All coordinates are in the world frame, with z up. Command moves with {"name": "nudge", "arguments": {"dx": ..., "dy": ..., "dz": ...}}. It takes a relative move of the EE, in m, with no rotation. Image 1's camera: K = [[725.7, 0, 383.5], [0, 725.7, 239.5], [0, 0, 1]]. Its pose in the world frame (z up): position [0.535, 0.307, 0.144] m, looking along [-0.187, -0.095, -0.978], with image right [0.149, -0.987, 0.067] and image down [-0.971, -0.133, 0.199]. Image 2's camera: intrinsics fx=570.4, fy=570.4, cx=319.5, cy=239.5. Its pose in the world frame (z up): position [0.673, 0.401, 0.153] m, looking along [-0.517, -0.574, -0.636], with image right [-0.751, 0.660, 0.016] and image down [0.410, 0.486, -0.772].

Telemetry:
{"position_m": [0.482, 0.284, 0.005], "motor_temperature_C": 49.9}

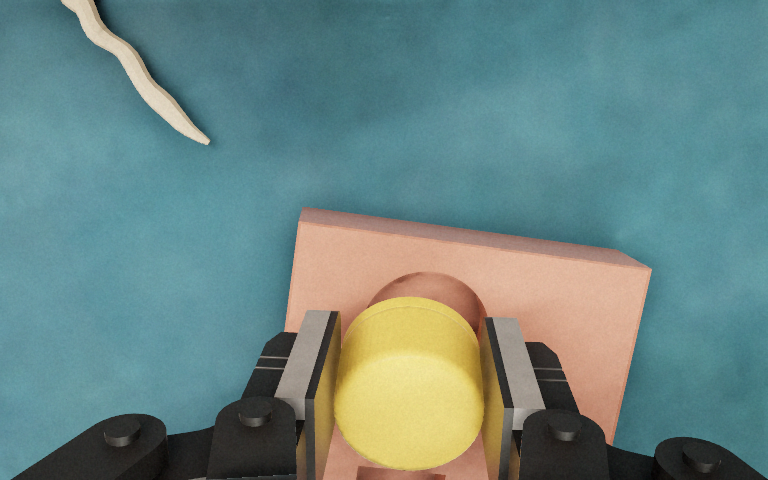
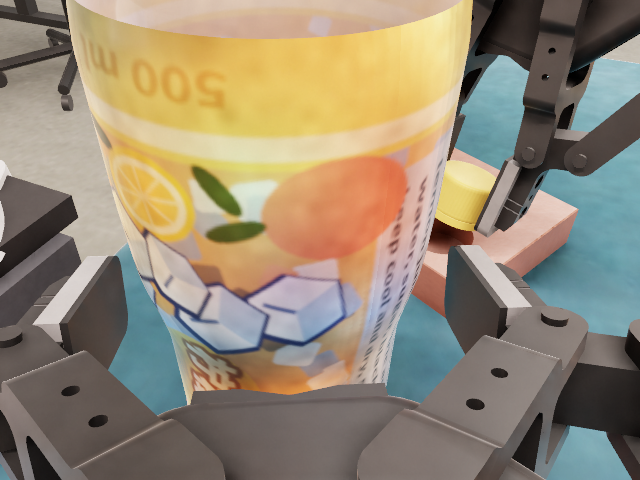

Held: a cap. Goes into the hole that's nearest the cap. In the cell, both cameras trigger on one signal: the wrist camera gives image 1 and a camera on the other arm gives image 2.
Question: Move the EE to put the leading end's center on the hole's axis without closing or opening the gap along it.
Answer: {"name": "nudge", "arguments": {"dx": 0.000, "dy": -0.005, "dz": 0.000}}
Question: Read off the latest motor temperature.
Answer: 49.9 C
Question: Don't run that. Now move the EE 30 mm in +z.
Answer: {"name": "nudge", "arguments": {"dx": 0.000, "dy": 0.000, "dz": 0.030}}
